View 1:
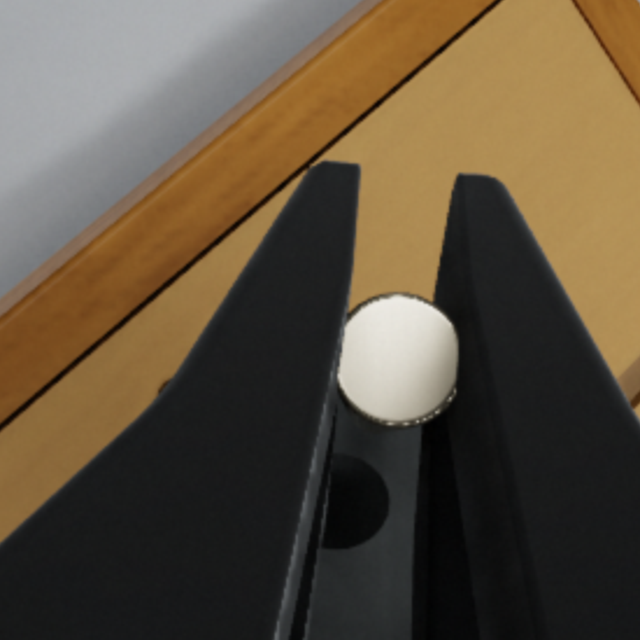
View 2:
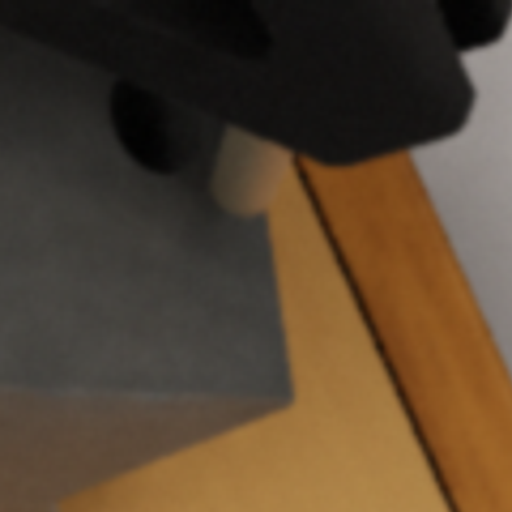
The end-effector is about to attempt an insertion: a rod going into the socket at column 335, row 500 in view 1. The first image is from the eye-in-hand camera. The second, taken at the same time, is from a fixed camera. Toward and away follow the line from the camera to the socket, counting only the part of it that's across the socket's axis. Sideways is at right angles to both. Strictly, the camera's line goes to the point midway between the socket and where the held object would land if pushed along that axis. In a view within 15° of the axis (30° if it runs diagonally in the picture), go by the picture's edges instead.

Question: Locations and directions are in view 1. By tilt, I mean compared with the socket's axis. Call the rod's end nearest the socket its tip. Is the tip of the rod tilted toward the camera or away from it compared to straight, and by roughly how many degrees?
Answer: Away from the camera, 29°
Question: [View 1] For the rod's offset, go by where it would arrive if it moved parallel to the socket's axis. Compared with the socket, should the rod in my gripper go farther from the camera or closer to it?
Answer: It should go closer to the camera.
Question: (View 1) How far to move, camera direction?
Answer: 7 mm toward the camera.
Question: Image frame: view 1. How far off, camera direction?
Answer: 7 mm too far from the camera.
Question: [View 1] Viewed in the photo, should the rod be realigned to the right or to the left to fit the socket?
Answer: Left
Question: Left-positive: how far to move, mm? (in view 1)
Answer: 3 mm
